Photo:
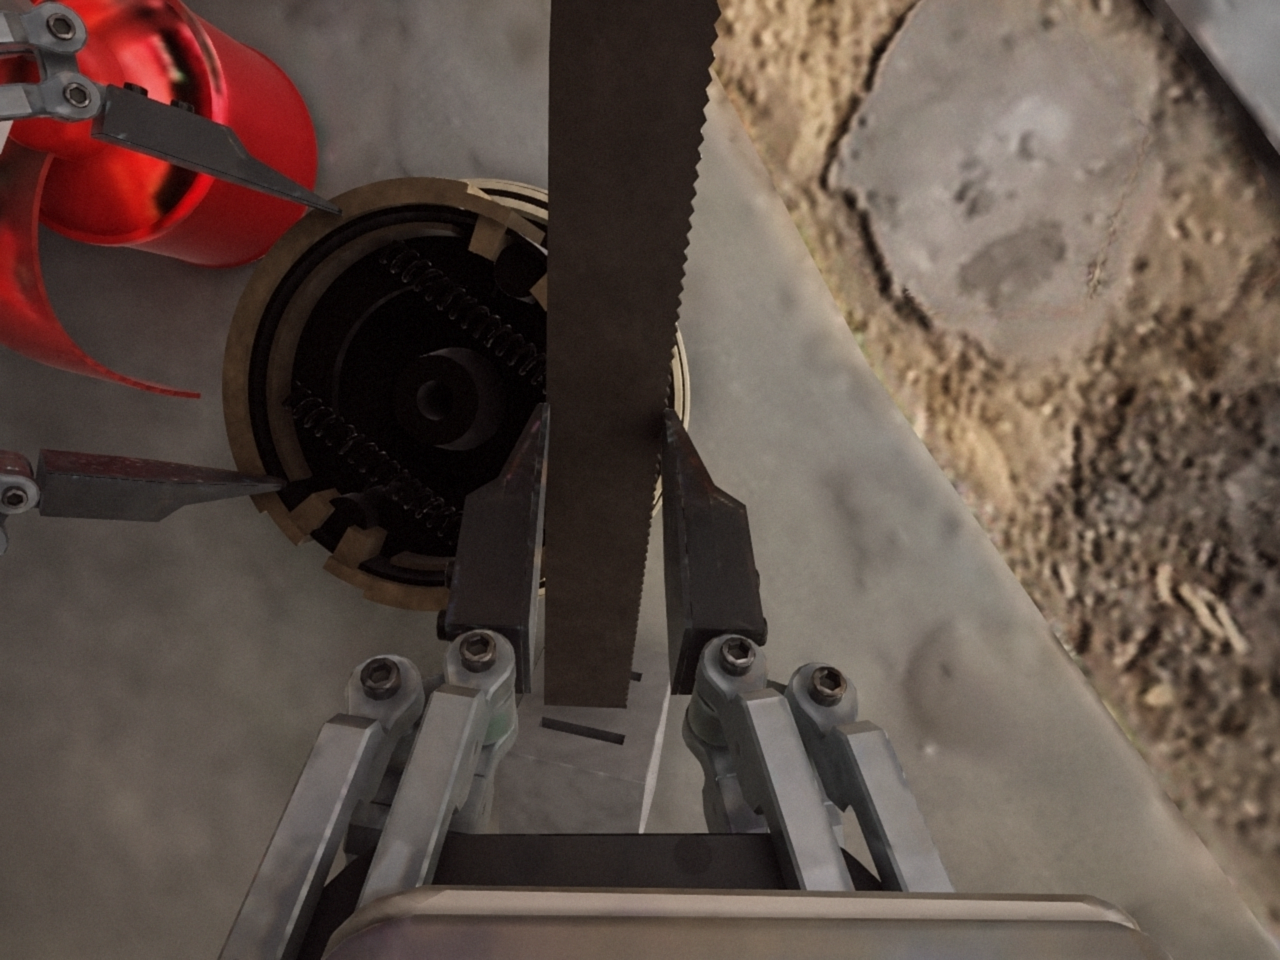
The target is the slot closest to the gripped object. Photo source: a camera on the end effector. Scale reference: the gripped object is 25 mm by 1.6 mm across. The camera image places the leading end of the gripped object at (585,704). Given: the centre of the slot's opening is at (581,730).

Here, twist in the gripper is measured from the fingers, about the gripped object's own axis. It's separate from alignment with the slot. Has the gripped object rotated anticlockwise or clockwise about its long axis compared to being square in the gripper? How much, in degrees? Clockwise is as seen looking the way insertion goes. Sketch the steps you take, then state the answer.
Across its leading end, its midline runs from (544,702) to (626,706)
Square in the fingers, that would run from (544,703) to (626,705)
So it's rolled about 1° clockwise
Answer: 1° clockwise
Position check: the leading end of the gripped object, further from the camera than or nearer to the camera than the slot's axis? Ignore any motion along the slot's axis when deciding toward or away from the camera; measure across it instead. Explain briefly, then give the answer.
Leading end at (585,704), slot at (581,730)
Gap along the axis ≈ 15.6 mm
Pushed straight in, it lands at (583,739)
Its miss has a component of 8.2 px nearer to the camera
Scale that way ≈ 2.55 px/mm
Offset = 8.2 / 2.55 = 3.2 mm
Answer: Nearer
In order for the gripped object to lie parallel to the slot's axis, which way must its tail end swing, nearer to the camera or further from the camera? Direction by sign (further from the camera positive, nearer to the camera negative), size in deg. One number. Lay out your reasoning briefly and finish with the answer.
If it were straight, the gripped object would be seen about 42° from end-on
It's seen about 31° from end-on
Its tail end leans 42 - 31 = 11° nearer to the camera, so its leading end points further from the camera
Answer: 11
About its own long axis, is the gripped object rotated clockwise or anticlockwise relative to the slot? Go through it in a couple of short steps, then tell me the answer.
Across its leading end, its midline runs from (544,702) to (626,706)
Matched to the slot, that would run from (545,695) to (625,714)
So it's rolled about 13° anticlockwise
Answer: Anticlockwise
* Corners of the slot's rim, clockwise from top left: (542,716), (625,735), (622,745), (538,726)
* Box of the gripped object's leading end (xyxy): [543, 700, 626, 708]
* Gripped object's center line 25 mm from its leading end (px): (589,656)
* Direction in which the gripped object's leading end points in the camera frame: [-0.09, 0.73, 0.68]
